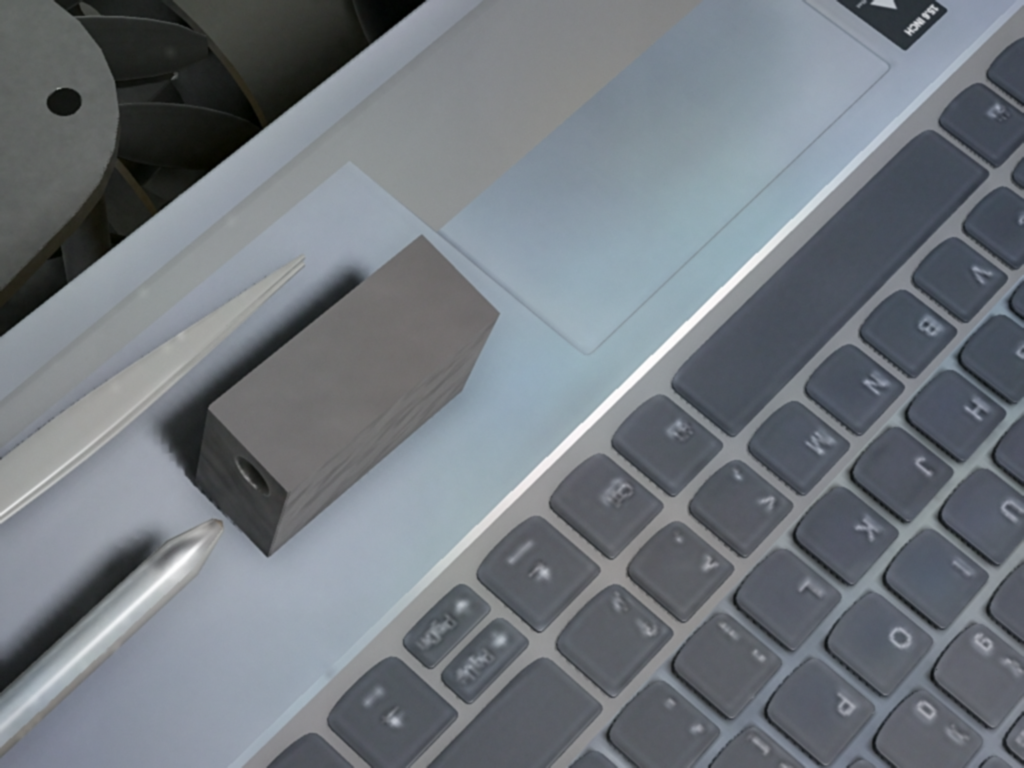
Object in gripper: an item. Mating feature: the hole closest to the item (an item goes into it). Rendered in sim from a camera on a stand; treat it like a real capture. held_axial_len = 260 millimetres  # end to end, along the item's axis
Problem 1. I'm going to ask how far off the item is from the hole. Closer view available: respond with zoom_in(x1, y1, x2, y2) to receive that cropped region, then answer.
zoom_in(20, 400, 350, 730)
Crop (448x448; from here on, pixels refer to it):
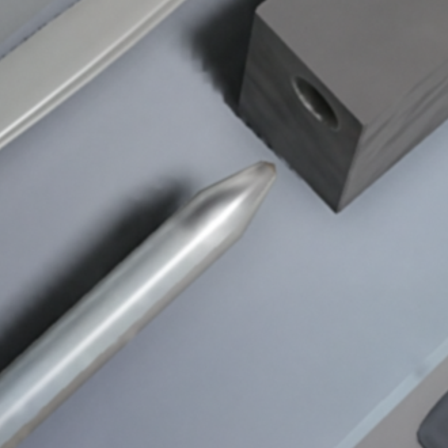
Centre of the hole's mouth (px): (315, 102)
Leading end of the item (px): (274, 163)
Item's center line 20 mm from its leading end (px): (153, 276)
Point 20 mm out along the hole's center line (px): (196, 201)
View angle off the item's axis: 86 deg
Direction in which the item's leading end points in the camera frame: [0.71, -0.67, 0.23]
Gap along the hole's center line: 11.8 mm
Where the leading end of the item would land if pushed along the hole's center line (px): (345, 104)
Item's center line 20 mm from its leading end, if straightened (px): (150, 268)
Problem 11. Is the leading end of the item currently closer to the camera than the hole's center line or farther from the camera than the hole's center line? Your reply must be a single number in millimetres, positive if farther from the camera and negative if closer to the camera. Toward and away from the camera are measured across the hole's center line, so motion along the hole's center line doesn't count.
-9.8
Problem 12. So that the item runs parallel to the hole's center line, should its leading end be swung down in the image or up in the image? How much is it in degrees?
3 deg down
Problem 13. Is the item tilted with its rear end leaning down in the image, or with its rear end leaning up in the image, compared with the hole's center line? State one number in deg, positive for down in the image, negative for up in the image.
3
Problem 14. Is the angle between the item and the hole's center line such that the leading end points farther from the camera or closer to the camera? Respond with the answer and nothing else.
Closer
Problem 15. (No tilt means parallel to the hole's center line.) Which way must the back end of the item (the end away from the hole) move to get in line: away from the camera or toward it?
Toward it
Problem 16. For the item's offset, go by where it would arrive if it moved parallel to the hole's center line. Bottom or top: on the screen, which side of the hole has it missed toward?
bottom
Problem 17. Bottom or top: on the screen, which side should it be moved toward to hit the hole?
top
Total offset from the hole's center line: 10.2 mm
